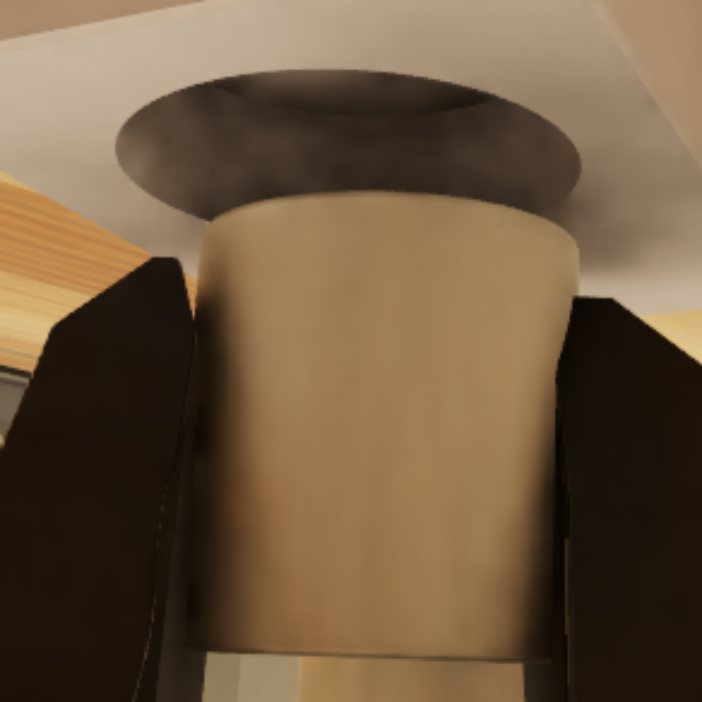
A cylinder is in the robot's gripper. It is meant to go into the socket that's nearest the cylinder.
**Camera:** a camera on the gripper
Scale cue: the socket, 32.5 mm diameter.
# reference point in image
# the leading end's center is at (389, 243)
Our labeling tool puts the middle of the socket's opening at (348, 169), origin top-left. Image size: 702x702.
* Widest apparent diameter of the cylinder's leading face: 377 px
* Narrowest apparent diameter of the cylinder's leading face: 98 px
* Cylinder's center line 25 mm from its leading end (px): (377, 590)
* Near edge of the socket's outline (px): (349, 69)
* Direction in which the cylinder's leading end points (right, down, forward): [0.03, -0.94, 0.34]
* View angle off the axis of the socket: 68°
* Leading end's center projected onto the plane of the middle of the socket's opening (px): (390, 215)

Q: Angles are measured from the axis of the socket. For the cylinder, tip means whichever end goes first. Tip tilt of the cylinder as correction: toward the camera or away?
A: As correction, the tip should be tilted 4° away from the camera.

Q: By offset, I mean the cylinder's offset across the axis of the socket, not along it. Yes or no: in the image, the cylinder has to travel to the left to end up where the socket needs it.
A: Yes

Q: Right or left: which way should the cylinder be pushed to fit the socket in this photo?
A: It should be pushed to the left.

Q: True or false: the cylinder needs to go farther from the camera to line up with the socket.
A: False

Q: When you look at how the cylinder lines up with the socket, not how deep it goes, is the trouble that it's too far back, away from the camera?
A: Yes
